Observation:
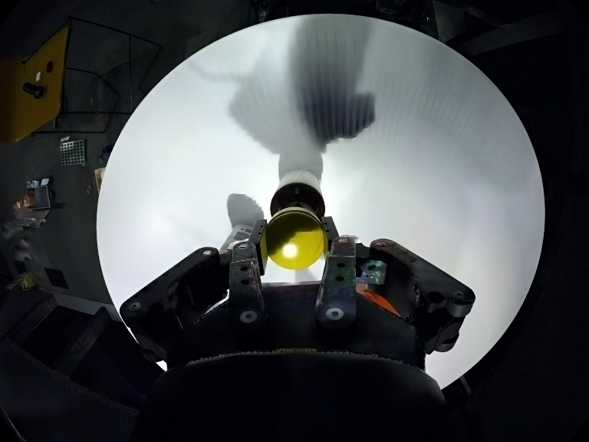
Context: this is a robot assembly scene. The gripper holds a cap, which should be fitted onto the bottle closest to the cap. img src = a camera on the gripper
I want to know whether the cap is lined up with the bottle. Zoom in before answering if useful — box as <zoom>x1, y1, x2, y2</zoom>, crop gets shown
<zoom>260, 190, 360, 290</zoom>
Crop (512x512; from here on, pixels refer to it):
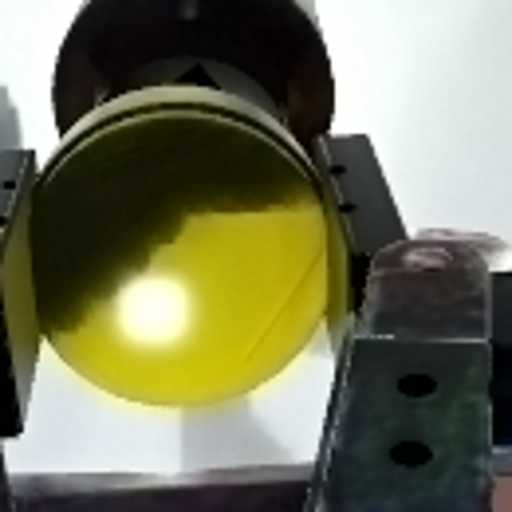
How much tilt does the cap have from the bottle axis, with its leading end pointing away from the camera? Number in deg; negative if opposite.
5
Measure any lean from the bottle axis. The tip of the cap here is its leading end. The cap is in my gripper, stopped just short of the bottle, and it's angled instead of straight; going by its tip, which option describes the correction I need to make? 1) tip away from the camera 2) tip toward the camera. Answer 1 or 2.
2
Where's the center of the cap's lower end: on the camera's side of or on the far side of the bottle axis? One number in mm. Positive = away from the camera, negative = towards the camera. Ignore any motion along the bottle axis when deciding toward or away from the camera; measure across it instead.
0.0
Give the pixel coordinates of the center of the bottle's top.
(188, 153)
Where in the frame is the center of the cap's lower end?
(177, 230)
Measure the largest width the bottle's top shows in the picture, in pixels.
204
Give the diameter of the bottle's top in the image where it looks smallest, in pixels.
189
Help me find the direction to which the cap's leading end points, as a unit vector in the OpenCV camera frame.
[-0.01, -0.28, 0.96]
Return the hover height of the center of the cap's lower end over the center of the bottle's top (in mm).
28.6
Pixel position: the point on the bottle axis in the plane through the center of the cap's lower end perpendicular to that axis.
(180, 231)
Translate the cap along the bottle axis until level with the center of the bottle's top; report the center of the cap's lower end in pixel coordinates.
(185, 153)
